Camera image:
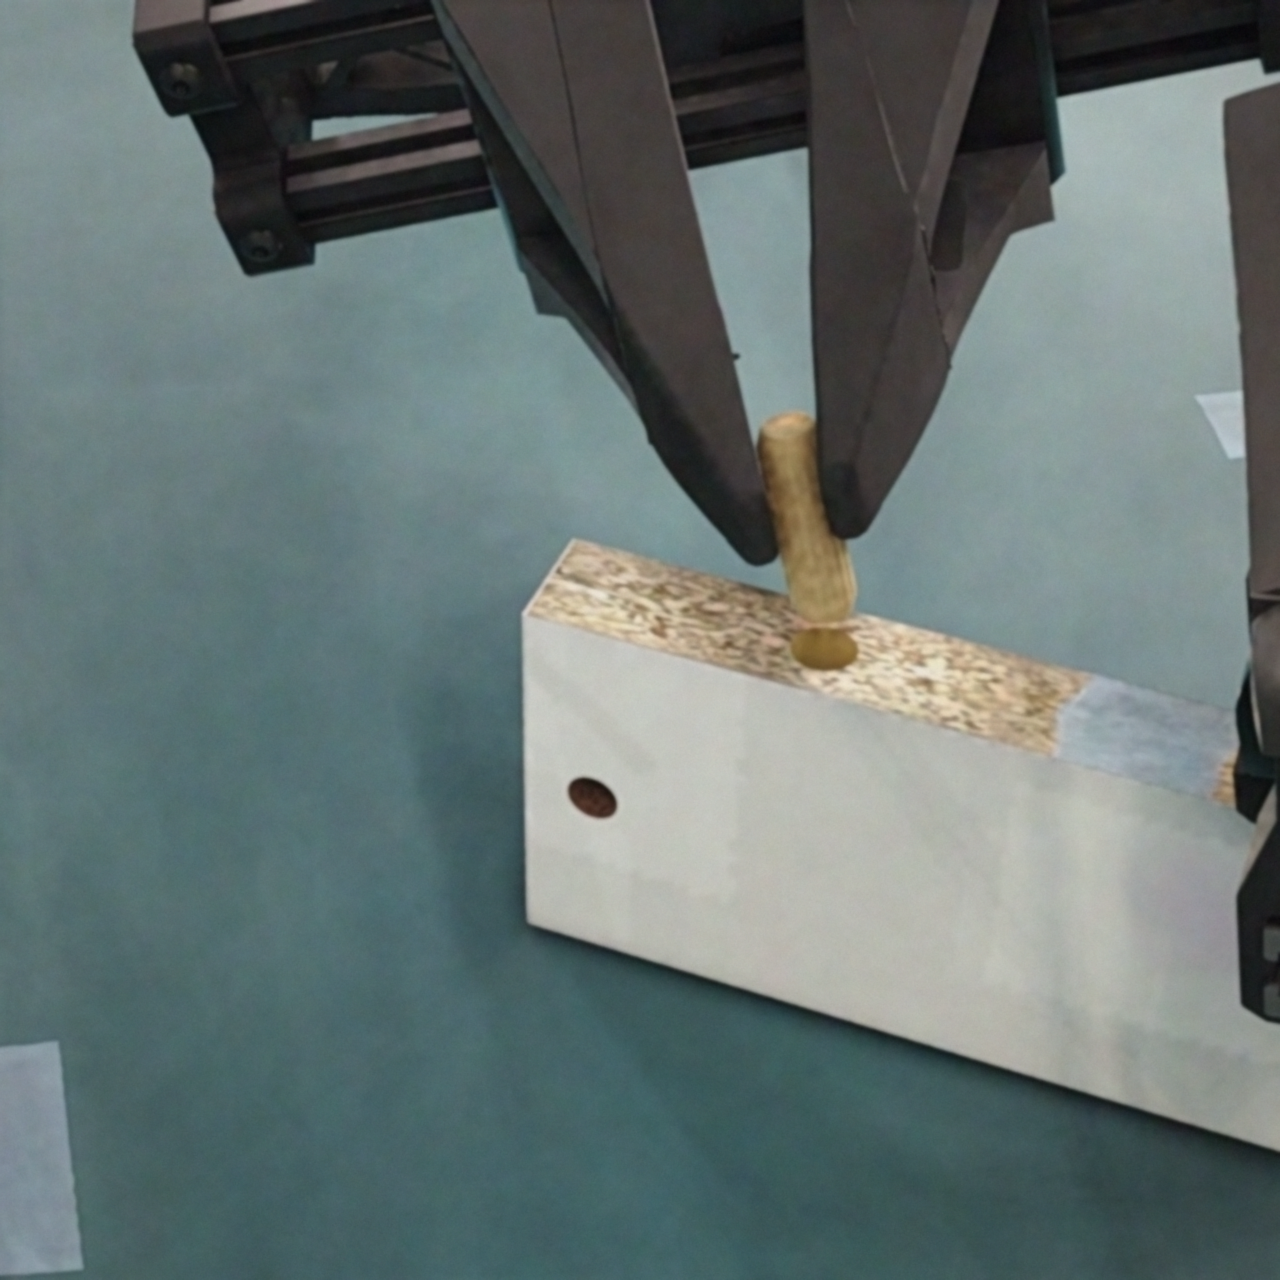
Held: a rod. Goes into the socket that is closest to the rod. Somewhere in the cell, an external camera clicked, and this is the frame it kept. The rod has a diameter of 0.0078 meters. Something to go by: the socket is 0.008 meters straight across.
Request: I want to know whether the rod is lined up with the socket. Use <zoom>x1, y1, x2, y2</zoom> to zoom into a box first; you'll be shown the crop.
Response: <zoom>650, 370, 1040, 760</zoom>
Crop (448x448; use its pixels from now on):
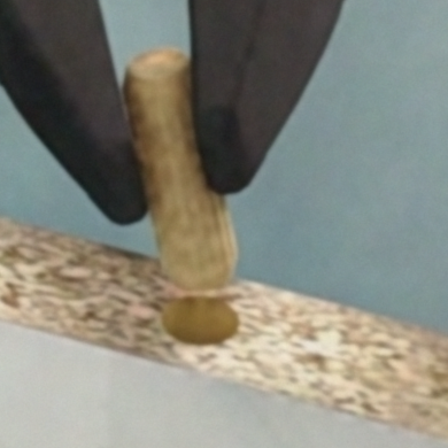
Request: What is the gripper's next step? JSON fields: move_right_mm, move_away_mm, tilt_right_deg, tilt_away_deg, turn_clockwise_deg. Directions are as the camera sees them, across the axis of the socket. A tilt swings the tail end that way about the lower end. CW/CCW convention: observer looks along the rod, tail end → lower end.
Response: {"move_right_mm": 0.1, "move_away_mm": -1.8, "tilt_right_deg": 15, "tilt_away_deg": -9, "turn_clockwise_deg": 0}
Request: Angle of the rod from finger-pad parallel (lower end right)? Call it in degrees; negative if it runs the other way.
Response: 0
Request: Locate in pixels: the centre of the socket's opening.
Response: x=200, y=321
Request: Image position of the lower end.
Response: x=203, y=277
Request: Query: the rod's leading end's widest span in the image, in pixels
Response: 71
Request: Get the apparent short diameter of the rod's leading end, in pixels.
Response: 36
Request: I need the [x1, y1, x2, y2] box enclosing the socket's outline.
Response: [160, 295, 240, 347]
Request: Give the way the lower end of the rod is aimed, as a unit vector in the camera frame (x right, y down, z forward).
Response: [0.22, 0.84, 0.50]
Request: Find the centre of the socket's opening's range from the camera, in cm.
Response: 31.9 cm
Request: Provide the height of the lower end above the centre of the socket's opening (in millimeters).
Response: 4
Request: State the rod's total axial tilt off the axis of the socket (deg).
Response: 18
